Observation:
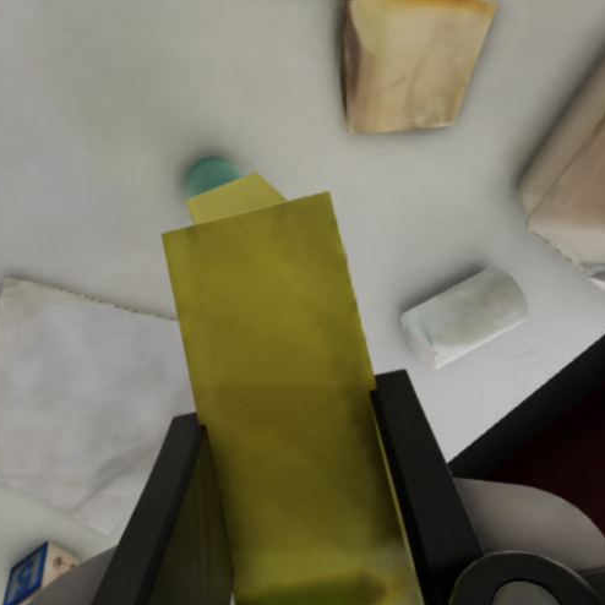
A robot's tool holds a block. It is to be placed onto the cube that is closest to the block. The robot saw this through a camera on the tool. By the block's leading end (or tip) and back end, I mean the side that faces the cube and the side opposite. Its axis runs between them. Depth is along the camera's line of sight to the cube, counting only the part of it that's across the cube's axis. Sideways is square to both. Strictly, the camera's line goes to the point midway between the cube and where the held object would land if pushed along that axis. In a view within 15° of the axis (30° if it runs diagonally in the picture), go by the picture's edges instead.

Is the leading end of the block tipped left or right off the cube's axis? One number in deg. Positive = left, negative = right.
-14
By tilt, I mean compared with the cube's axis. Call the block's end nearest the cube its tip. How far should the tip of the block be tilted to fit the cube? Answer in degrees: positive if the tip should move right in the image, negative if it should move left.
-14°
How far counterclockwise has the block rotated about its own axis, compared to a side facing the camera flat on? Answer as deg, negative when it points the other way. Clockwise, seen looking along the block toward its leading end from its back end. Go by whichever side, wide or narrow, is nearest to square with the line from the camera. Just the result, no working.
+16
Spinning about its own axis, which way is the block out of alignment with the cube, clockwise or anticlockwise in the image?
It's out clockwise.
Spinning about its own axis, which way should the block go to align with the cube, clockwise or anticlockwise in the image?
It should go anticlockwise.
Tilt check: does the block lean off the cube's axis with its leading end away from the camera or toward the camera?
Away
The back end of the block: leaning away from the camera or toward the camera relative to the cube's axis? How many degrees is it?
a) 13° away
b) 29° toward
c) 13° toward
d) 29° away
c
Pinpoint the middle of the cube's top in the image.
(299, 317)
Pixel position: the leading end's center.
(289, 365)
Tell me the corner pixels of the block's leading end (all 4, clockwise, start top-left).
(161, 232), (329, 190), (395, 475), (258, 502)
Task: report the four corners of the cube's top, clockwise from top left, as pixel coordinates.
(215, 288), (344, 236), (370, 342), (257, 391)
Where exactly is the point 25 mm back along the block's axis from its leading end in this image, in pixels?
(286, 457)
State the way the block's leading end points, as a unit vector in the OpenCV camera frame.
[0.00, -0.33, 0.94]
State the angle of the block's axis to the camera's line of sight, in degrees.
30°
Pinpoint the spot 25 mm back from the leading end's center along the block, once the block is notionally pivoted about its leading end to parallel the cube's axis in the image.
(340, 464)
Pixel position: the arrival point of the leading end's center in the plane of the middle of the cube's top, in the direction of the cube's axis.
(268, 322)
